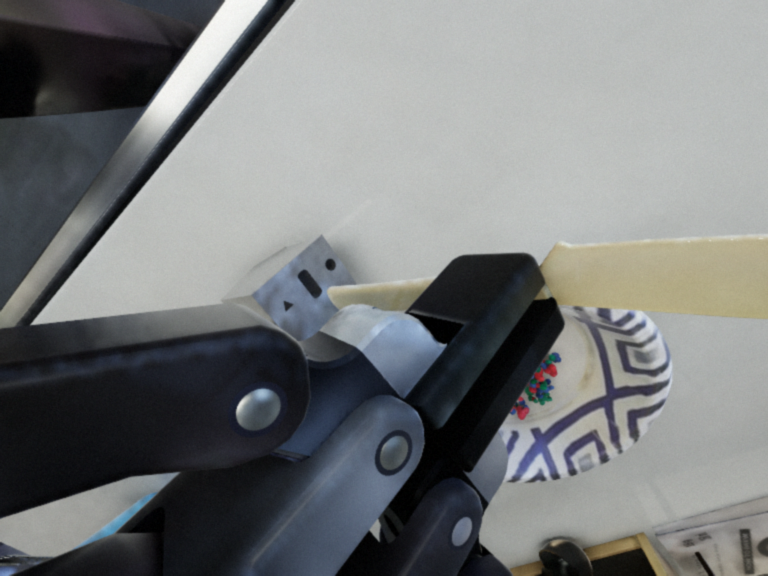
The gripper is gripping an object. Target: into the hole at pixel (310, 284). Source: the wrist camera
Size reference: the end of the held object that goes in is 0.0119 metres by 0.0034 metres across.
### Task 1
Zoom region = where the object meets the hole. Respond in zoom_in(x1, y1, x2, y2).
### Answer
zoom_in(260, 200, 440, 380)
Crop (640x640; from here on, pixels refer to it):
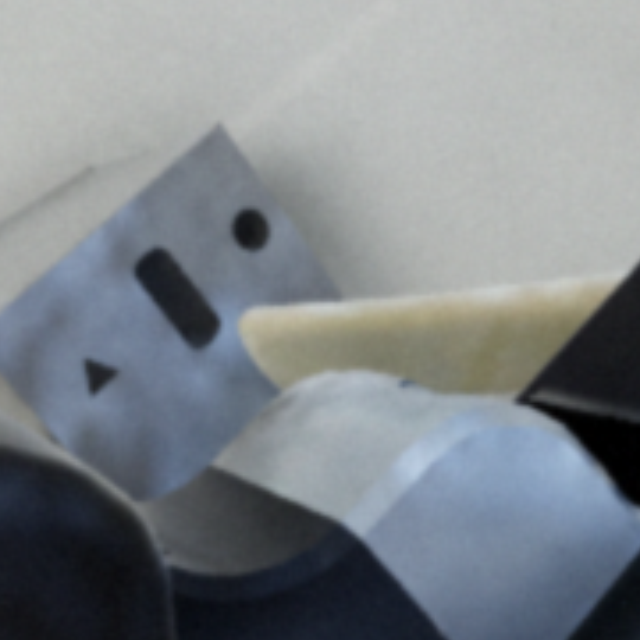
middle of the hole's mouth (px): (178, 298)
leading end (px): (261, 356)
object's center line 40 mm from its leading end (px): (516, 345)
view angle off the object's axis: 33°
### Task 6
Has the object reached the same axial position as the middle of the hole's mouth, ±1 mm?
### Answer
no
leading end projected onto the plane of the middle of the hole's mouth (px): (149, 366)
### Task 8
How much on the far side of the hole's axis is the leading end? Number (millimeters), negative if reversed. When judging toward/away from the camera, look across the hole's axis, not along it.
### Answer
-5
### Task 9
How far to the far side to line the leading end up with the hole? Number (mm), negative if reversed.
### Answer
+5
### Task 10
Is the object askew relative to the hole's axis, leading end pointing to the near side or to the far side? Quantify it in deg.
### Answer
far side, 1°
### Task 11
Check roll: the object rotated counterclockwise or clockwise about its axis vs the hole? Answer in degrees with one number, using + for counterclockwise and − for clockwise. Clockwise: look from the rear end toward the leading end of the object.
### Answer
0
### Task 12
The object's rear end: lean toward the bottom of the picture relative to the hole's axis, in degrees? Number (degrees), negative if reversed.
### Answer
+1
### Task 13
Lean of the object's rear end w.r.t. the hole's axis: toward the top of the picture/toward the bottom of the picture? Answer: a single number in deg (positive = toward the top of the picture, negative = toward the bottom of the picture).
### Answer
-1
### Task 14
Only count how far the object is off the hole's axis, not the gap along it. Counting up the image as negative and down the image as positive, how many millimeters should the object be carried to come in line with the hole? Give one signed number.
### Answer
-8 mm
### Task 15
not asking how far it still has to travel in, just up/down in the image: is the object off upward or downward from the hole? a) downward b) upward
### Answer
a
